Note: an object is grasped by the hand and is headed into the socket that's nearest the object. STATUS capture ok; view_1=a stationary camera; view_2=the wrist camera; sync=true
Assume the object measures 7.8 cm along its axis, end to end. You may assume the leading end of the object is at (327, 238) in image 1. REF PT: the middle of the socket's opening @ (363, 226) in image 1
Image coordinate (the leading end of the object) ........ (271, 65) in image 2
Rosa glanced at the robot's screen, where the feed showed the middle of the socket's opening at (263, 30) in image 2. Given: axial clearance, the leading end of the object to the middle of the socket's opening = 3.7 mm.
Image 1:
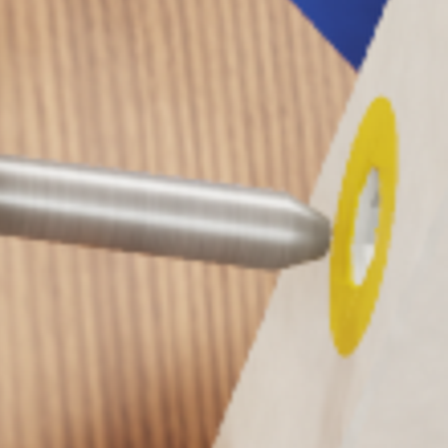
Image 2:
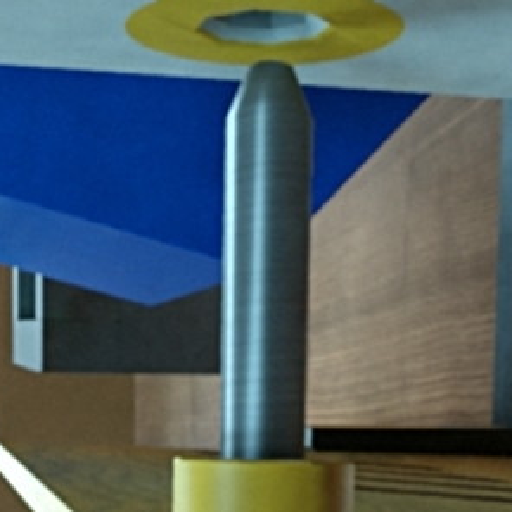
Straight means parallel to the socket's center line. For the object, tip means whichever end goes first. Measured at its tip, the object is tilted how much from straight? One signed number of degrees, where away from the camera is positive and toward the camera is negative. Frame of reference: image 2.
+1.7°

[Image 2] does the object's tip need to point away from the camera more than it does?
no

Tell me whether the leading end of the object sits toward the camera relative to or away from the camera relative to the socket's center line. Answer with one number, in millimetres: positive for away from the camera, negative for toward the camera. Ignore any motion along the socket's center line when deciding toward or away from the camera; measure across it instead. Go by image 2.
-2.0

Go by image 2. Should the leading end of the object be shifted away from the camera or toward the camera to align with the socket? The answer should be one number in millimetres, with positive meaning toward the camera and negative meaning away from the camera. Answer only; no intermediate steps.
-2.0

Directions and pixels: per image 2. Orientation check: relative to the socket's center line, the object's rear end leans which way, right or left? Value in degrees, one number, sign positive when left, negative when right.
0.3
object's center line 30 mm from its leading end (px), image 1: (30, 198)
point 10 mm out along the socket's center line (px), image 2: (262, 139)
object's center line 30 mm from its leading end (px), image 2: (264, 392)
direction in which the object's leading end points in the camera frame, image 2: [0.02, -1.00, -0.06]
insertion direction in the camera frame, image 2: [0.01, -1.00, -0.09]
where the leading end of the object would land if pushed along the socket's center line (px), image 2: (271, 24)
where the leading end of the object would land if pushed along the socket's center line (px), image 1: (363, 243)

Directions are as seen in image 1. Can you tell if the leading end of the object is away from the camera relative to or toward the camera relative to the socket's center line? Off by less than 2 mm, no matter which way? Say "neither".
neither

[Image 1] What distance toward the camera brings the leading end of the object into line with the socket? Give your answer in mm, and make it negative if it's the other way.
-1.3
